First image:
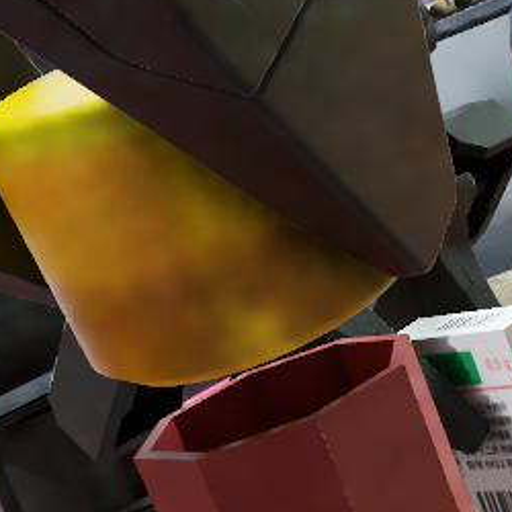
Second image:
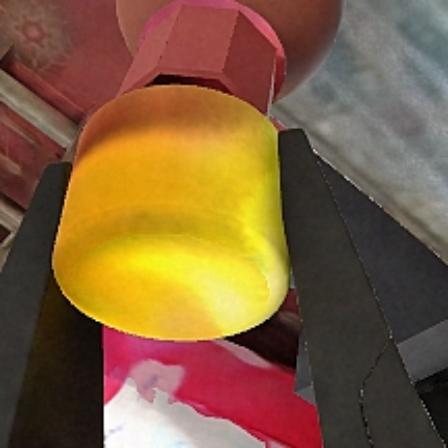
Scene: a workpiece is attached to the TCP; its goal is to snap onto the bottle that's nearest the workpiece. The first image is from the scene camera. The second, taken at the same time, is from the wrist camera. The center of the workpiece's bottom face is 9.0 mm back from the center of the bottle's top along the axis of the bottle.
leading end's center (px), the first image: [267, 298]
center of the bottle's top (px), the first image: [277, 392]
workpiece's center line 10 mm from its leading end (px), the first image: [226, 209]
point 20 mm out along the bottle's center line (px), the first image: [202, 204]
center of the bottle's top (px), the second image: [189, 133]
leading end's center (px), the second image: [182, 154]
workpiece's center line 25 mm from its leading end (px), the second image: [170, 283]
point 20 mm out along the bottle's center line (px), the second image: [165, 210]
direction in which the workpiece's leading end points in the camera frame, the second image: [0.10, -0.73, 0.68]
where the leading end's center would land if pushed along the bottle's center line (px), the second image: [192, 122]
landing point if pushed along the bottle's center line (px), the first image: [299, 381]

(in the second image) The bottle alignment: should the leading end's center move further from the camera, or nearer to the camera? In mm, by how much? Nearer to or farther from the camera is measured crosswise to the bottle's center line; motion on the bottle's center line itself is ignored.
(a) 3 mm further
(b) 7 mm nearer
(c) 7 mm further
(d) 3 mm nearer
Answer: a

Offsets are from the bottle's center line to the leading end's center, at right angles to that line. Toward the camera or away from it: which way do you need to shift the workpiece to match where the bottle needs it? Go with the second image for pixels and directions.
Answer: Away

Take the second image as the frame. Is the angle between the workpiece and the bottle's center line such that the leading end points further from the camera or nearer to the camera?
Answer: nearer

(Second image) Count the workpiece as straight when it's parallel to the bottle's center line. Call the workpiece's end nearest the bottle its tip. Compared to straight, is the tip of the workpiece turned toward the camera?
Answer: Yes

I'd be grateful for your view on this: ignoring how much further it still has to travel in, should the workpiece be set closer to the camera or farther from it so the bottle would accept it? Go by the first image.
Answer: closer

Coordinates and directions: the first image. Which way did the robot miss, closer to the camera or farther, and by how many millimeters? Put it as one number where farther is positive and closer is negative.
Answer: +1 mm
